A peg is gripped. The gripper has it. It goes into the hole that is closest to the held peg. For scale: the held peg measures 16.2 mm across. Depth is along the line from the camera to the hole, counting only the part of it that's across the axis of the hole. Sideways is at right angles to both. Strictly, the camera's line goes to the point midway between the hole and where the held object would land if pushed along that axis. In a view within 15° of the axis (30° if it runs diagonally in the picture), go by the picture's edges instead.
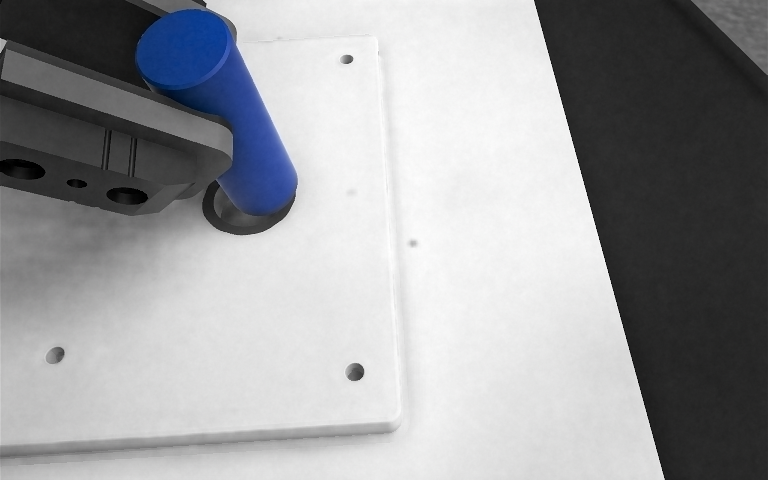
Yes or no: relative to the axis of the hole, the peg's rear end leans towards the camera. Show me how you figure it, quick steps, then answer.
If it were straight, the peg would be seen about 40° from end-on
It's seen about 32° from end-on
Its rear end leans 40 - 32 = 8° towards the camera, so its bottom points away from the camera
=> yes
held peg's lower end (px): (263, 185)
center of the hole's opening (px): (249, 196)
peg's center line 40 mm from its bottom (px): (201, 79)
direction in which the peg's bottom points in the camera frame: [0.11, 0.38, 0.92]
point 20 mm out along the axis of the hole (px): (229, 139)
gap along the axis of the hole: 4.1 mm
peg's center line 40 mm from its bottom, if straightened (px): (221, 47)
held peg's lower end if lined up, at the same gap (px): (245, 185)
